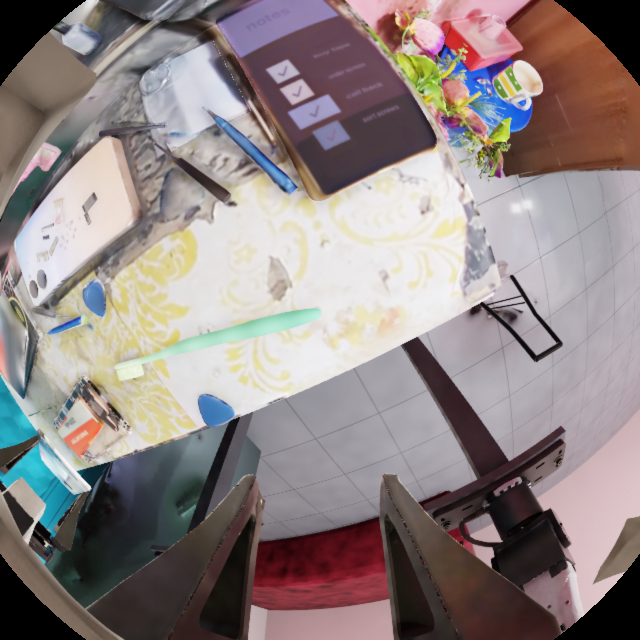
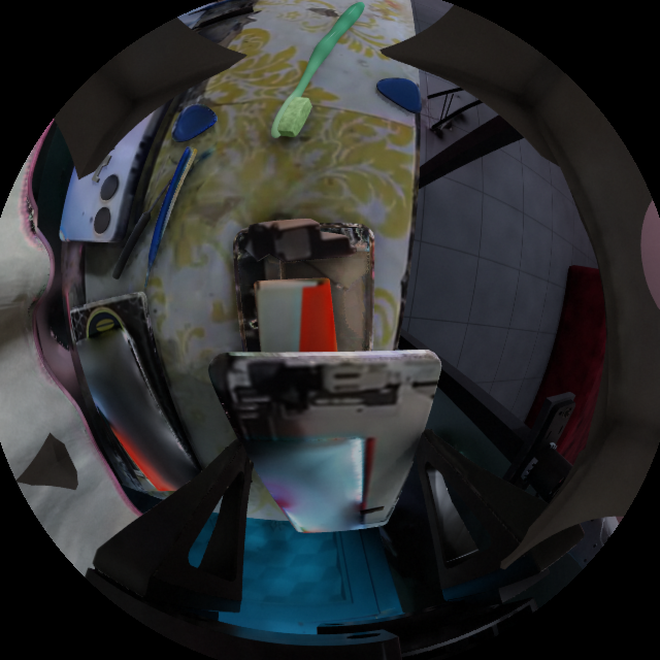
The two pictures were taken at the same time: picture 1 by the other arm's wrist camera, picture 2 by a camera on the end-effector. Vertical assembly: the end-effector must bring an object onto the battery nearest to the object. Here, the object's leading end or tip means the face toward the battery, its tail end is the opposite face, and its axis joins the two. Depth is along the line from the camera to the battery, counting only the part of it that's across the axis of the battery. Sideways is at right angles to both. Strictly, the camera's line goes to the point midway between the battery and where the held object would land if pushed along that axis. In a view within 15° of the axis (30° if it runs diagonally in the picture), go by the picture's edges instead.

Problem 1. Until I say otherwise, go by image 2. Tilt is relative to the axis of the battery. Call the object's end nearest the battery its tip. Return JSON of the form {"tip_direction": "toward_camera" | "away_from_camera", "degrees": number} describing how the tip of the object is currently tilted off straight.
{"tip_direction": "toward_camera", "degrees": 8.4}

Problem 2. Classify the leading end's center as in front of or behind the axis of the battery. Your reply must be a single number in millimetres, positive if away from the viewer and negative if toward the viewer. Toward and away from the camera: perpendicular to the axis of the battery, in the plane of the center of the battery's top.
34.2

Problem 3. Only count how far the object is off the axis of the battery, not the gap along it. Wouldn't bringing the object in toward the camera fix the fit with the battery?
Yes

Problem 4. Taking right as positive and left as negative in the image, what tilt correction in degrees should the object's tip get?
-3.3°
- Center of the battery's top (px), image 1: (78, 432)
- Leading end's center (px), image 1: (59, 467)
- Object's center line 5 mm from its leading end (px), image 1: (57, 469)
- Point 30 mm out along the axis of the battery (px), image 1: (64, 448)
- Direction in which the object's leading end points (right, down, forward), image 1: [0.15, -0.37, 0.91]
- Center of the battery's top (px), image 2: (306, 389)
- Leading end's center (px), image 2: (332, 481)
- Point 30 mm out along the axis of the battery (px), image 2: (307, 420)
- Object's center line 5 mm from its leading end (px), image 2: (333, 489)
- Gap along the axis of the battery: 42.8 mm
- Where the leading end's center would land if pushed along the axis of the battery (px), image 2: (325, 431)
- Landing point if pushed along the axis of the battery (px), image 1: (77, 445)
